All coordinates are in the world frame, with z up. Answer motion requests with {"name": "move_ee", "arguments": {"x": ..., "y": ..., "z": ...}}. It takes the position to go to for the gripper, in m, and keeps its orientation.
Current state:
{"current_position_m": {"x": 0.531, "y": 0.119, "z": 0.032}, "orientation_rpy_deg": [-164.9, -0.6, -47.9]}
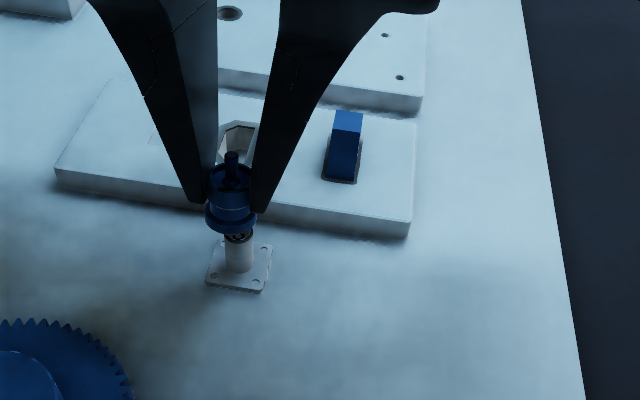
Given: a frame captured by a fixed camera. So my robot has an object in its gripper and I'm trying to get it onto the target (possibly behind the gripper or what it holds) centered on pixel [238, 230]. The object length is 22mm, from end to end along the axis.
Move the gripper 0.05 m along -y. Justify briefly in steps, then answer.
Now at {"x": 0.531, "y": 0.119, "z": 0.032}
Move by {"x": 0.000, "y": -0.050, "z": 0.000}
x: 0.531 + 0.000 = 0.531
y: 0.119 - 0.050 = 0.069
z: 0.032 + 0.000 = 0.032
So: {"name": "move_ee", "arguments": {"x": 0.531, "y": 0.069, "z": 0.032}}
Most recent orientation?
[-164.9, -0.6, -47.9]
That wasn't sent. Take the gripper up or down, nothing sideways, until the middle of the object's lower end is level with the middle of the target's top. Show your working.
Now at {"x": 0.531, "y": 0.119, "z": 0.032}
Move by {"x": 0.000, "y": 0.000, "z": -0.002}
x: 0.531 + 0.000 = 0.531
y: 0.119 + 0.000 = 0.119
z: 0.032 - 0.002 = 0.030
So: {"name": "move_ee", "arguments": {"x": 0.531, "y": 0.119, "z": 0.030}}
